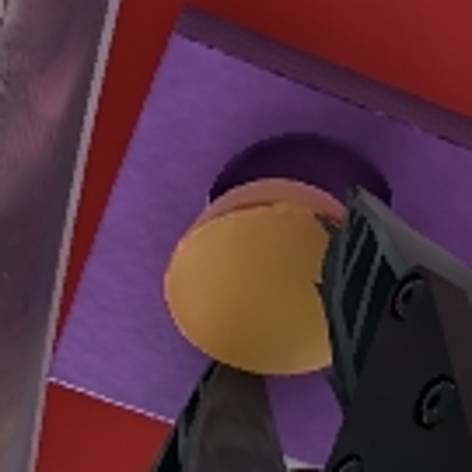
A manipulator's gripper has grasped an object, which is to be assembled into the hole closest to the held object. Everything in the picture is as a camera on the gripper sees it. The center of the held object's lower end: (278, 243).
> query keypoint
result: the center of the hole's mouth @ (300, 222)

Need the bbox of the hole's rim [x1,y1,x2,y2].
[204, 133, 394, 304]
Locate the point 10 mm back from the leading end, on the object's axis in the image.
(276, 274)
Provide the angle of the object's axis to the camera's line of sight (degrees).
36
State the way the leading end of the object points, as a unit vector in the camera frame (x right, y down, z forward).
[-0.04, -0.41, 0.91]
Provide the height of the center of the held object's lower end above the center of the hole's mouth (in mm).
9.3
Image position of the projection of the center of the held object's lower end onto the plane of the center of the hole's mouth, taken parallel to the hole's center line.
(278, 222)
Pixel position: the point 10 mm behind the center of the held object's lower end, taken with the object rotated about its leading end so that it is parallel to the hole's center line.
(278, 267)
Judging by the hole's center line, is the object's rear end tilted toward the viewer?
no
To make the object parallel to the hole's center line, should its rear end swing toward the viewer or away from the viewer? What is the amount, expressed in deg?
9° toward
